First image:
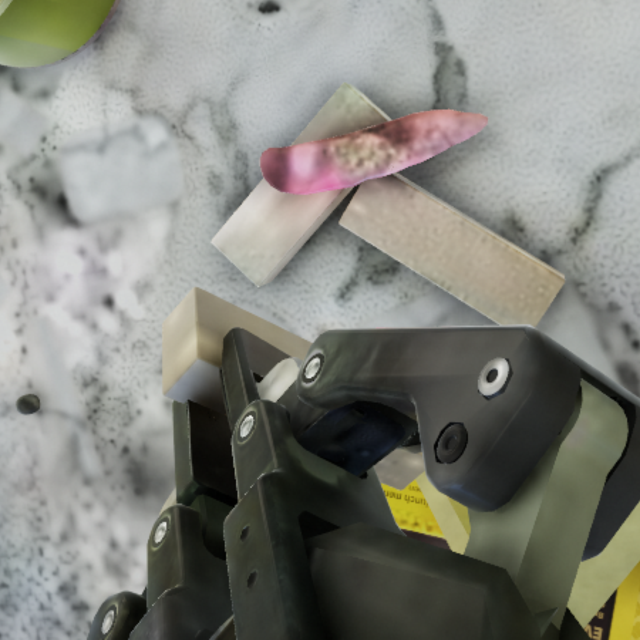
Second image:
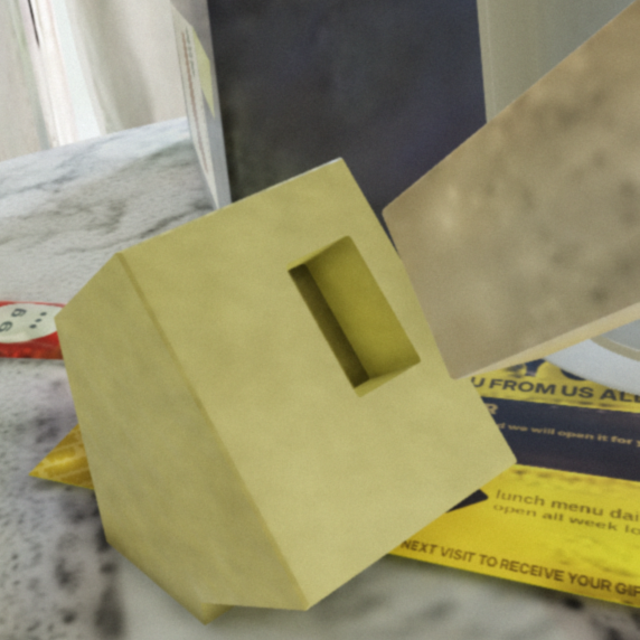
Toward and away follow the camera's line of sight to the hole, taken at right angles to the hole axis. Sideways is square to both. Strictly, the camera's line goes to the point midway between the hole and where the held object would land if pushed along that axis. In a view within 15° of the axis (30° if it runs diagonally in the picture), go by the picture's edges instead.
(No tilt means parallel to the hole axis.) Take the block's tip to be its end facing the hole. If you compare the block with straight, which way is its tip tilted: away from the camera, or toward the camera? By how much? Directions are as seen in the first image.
Away from the camera, 6 degrees

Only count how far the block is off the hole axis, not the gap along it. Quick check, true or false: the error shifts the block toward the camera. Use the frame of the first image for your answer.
True

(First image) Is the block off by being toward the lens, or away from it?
Toward the lens, 2 mm.

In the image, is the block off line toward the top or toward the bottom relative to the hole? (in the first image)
Toward the top

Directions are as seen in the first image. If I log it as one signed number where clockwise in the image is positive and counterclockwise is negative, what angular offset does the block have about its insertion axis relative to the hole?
14°

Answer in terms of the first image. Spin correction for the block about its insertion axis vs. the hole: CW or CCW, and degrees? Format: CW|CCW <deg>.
CCW 14
